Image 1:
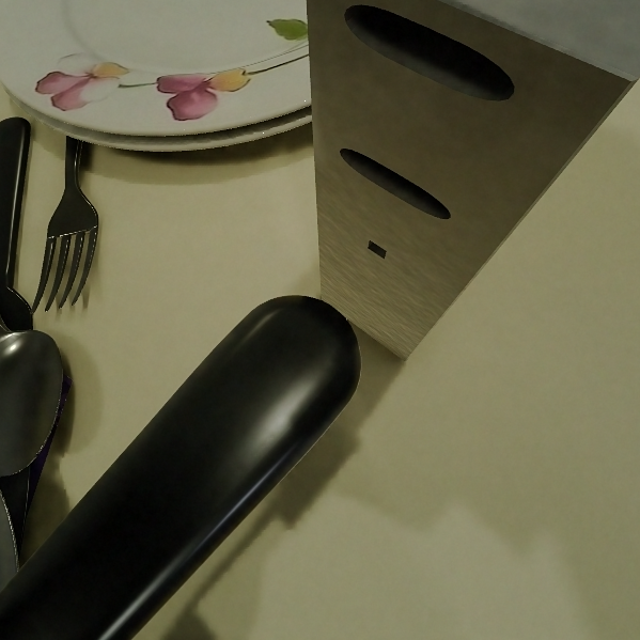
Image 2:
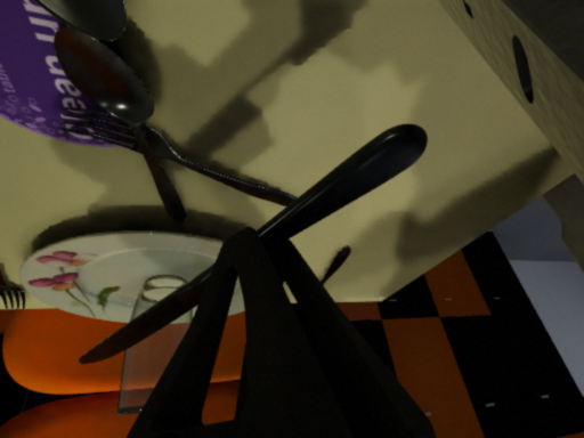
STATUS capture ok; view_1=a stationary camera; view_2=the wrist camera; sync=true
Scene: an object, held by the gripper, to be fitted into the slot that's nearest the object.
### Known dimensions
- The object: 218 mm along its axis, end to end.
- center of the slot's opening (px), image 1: [392, 182]
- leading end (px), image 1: [336, 309]
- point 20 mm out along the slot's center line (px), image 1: [324, 264]
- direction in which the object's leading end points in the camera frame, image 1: [0.65, -0.64, 0.41]
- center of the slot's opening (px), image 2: [523, 72]
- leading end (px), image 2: [425, 131]
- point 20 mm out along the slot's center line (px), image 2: [438, 123]
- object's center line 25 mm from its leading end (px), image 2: [355, 180]
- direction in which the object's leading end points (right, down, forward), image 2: [0.74, -0.52, -0.43]
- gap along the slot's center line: 24.0 mm
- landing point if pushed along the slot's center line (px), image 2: [517, 76]
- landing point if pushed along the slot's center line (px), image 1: [414, 209]

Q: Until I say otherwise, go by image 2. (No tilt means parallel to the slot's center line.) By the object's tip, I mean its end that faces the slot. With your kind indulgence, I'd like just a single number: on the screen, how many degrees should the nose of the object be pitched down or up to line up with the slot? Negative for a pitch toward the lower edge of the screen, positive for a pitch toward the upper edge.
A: -5°

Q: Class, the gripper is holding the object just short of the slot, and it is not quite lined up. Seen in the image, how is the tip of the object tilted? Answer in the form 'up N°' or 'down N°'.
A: up 5°

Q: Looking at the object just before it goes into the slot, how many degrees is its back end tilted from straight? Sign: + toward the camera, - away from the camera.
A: +5°

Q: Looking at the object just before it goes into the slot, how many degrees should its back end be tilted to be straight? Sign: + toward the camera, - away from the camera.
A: -5°

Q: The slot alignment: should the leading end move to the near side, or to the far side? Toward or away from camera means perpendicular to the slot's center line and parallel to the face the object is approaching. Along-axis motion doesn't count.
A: near side

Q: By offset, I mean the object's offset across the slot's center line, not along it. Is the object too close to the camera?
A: No.
